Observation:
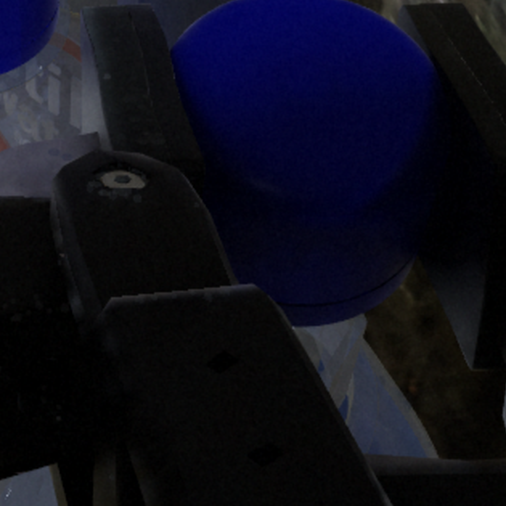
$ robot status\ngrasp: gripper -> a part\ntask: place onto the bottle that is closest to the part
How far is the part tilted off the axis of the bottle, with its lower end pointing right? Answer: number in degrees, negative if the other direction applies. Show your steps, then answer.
Lower end at (282,207)
20 mm back along its center line: (307,86)
If it were straight, that would be at (306,85)
The difference has a component of 1.0 px right
At about 10.37 px/mm, that's 1.0 / 10.37 = 0.1 mm
Its top leans asin(0.1 / 20) = 0° that way
Final answer: 0
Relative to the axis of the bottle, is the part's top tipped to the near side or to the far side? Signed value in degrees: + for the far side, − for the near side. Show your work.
If it were straight, the part would be seen about 37° from end-on
It's seen about 37° from end-on
Its top leans 37 - 37 = 0°
Final answer: 0
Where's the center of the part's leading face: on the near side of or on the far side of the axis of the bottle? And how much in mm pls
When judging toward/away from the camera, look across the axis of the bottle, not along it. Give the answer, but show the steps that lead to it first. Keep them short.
Lower end at (282,207), bottle at (264,303)
Gap along the axis ≈ 23.2 mm
Pushed straight on, it lands at (259,326)
Its miss has a component of 23.9 px to the near side
Scale that way ≈ 7.32 px/mm
Offset = 23.9 / 7.32 = 3.3 mm
Final answer: near side, 3.3 mm
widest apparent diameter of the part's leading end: 278 px
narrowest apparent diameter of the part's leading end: 222 px
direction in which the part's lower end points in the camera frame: [-0.03, 0.73, 0.68]
